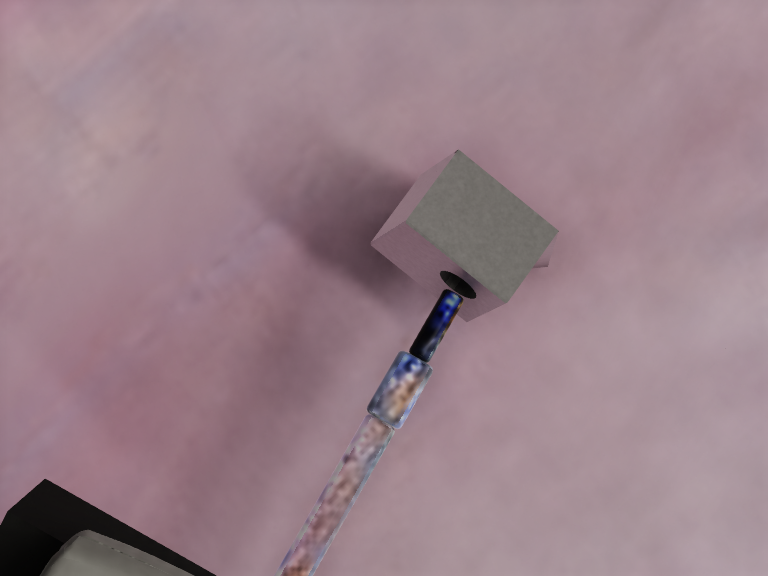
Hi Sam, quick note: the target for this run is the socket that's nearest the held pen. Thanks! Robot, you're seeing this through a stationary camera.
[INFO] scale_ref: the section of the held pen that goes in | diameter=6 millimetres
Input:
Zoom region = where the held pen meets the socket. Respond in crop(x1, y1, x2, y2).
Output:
crop(380, 250, 530, 400)
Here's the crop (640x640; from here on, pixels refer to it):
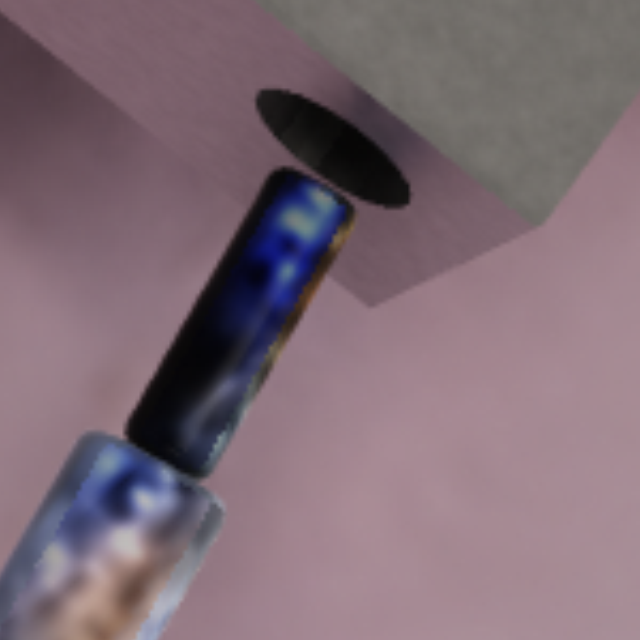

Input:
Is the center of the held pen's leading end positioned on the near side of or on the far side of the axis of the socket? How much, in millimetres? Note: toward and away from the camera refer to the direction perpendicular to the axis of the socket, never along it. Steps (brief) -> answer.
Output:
Leading end at [320, 184], socket at [333, 148]
Gap along the axis ≈ 1.1 mm
Pushed straight in, it lands at [331, 169]
Its miss has a component of 18.1 px to the far side
Scale that way ≈ 5.44 px/mm
Offset = 18.1 / 5.44 = 3.3 mm
Answer: Far side, 3.3 mm

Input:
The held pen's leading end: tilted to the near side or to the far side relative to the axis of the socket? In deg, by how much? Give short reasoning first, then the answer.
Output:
If it were straight, the held pen would be seen about 71° from end-on
It's seen about 85° from end-on
Its back end leans 85 - 71 = 14° to the far side, so its leading end points to the near side
Answer: Near side, 14 degrees

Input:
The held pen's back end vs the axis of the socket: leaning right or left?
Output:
Right

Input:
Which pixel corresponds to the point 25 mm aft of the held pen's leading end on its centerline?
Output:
[111, 549]

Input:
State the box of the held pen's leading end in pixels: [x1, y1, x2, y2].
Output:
[276, 159, 364, 209]

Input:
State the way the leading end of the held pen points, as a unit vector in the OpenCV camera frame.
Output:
[0.50, -0.86, 0.07]
